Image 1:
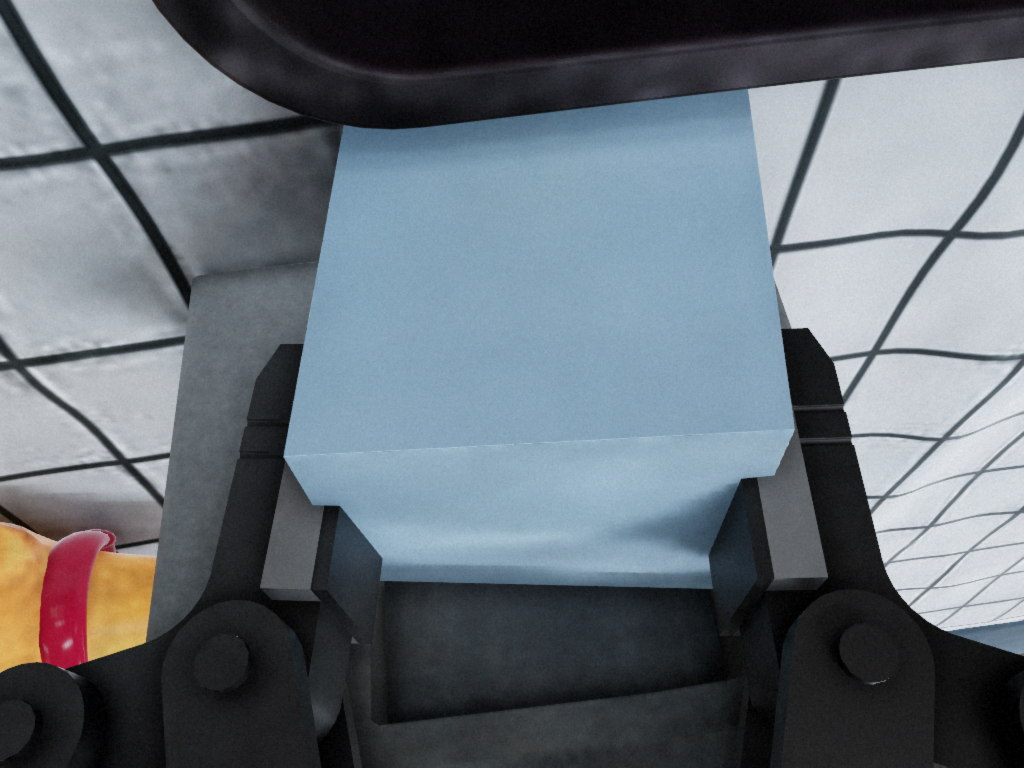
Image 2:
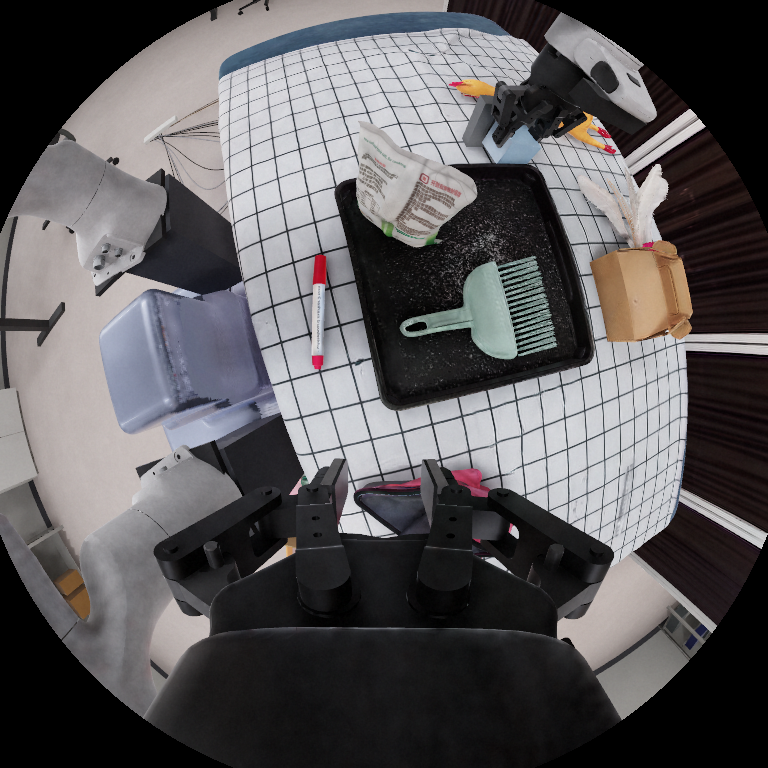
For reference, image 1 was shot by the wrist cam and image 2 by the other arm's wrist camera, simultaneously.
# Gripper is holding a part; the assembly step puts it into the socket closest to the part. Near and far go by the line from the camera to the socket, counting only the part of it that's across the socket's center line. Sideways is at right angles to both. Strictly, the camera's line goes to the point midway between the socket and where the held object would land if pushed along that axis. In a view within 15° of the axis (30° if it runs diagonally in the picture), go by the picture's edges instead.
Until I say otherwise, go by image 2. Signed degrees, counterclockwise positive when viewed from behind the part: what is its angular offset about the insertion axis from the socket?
-8
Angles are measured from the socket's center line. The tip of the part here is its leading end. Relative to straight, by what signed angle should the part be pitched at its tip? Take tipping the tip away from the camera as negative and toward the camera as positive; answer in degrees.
+2°
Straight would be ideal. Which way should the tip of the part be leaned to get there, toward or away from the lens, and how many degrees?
Toward the lens, 2°
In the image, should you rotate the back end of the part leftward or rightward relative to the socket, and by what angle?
Leftward, 3°
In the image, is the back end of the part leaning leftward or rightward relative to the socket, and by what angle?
Rightward, 3°
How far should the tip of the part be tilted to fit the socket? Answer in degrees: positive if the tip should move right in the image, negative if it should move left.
+3°
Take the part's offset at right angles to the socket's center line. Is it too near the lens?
No
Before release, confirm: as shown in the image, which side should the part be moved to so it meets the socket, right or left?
Right
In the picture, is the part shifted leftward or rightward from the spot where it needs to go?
It's shifted leftward.
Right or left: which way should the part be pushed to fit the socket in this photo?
It should be pushed to the right.
